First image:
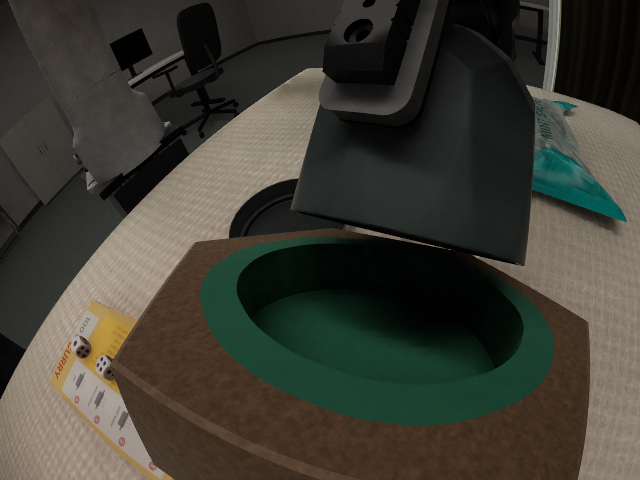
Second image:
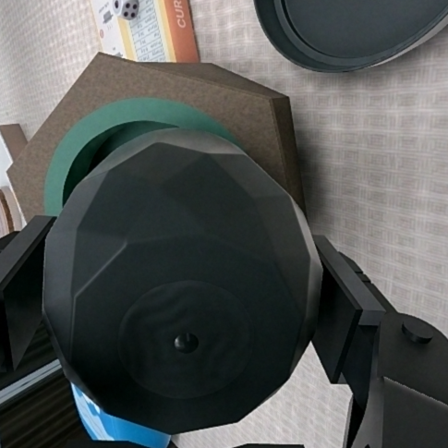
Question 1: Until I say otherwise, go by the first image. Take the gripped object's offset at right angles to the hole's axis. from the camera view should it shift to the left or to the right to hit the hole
to the left
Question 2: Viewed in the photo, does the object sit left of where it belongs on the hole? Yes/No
No
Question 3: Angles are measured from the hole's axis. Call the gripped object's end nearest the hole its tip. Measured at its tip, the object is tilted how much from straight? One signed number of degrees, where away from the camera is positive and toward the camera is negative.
-13.1°
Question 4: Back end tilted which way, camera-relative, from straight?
Away from the camera.
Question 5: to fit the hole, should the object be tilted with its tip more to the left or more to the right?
right
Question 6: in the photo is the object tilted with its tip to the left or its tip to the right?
left
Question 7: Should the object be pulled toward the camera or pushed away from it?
pulled
